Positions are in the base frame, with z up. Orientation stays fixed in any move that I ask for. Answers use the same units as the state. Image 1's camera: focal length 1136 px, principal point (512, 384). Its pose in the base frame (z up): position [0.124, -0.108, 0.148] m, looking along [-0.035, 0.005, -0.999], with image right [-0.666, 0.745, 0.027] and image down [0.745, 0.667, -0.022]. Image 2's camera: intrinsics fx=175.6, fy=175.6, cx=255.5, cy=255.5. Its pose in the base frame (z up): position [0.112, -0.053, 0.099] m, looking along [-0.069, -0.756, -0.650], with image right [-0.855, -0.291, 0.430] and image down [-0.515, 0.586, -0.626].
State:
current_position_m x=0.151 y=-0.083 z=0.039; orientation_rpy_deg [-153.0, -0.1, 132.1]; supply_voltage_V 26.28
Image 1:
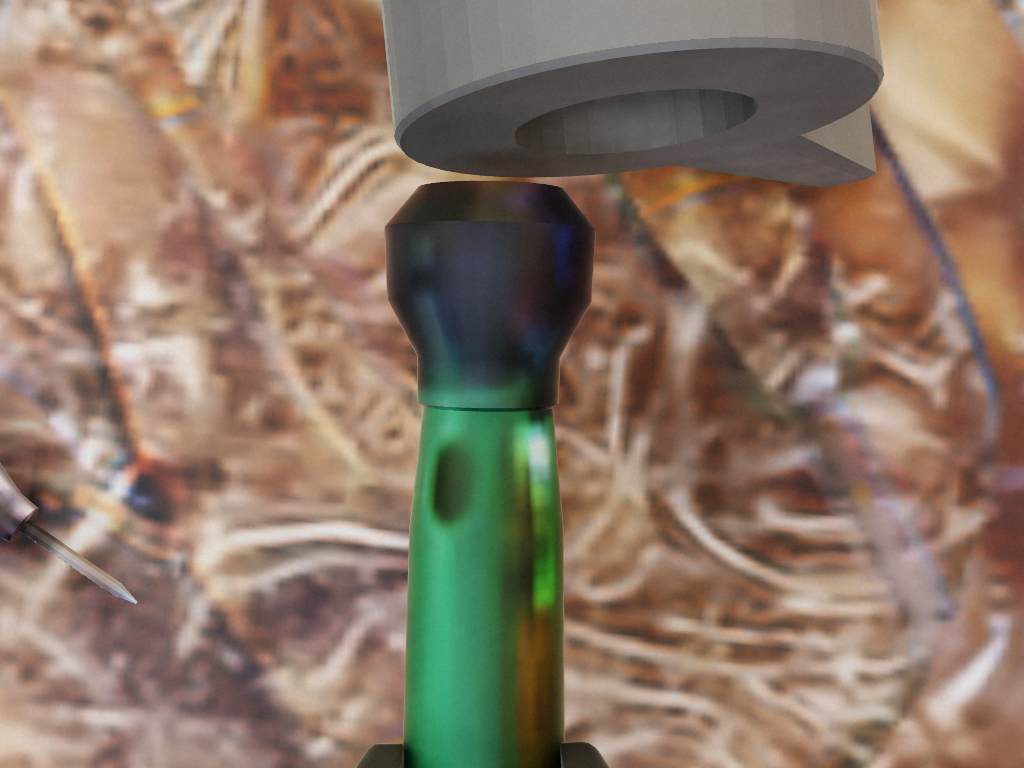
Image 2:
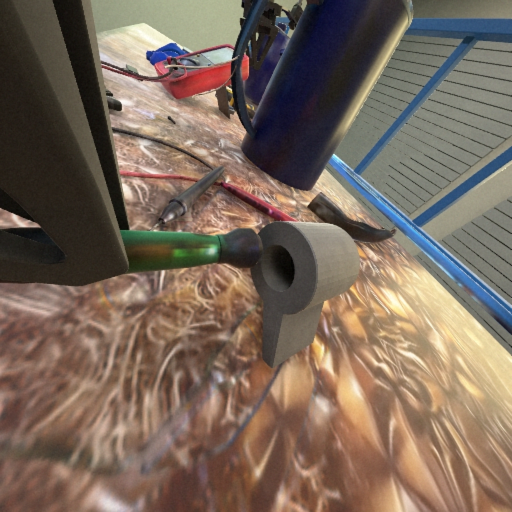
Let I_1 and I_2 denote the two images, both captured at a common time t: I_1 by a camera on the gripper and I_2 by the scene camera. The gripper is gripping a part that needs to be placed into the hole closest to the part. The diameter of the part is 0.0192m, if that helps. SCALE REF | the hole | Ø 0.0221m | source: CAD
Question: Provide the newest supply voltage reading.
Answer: 26.28 V

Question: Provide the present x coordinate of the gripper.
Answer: 0.151 m
